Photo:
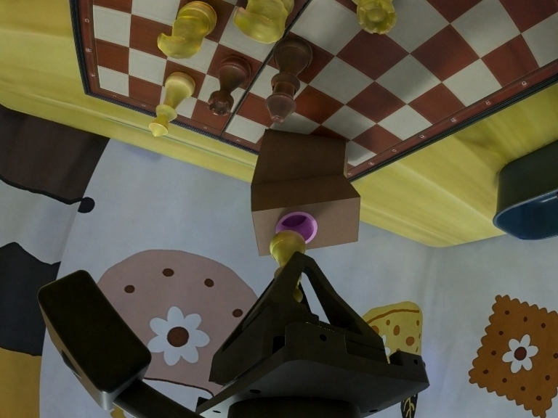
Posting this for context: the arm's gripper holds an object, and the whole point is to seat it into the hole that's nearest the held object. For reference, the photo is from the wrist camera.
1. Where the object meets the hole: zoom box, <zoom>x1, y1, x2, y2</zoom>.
<zoom>220, 180, 320, 280</zoom>
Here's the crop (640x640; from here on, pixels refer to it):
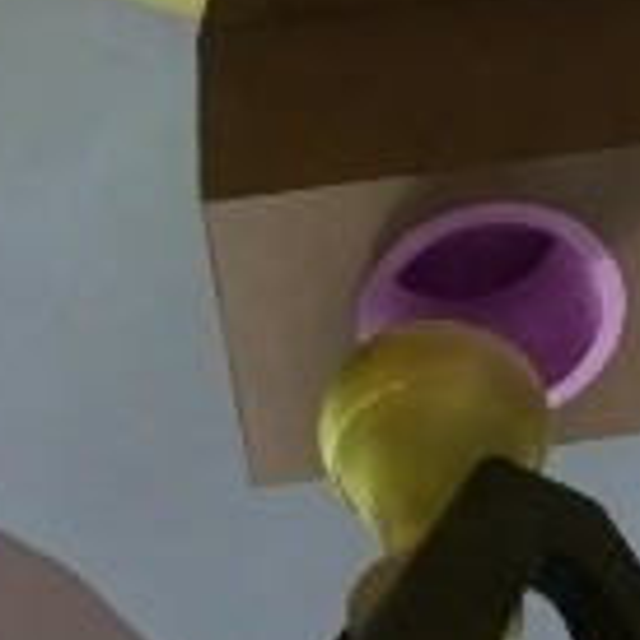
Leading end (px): [435, 405]
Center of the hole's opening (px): [492, 319]
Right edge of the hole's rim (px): [602, 292]
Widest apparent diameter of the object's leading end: 221 px
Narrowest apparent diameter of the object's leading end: 172 px
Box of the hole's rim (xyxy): [379, 222, 603, 409]
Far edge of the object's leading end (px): [456, 487]
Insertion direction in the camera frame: [-0.10, -0.49, 0.87]
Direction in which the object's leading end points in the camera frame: [0.03, -0.51, 0.86]
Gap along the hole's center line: 10.0 mm
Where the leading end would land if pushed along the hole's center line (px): [425, 355]
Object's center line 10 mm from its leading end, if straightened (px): [447, 459]

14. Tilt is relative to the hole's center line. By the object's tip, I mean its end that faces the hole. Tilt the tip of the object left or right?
Left

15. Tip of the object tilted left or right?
Right

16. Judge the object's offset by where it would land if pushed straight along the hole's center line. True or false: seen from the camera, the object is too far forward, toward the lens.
False
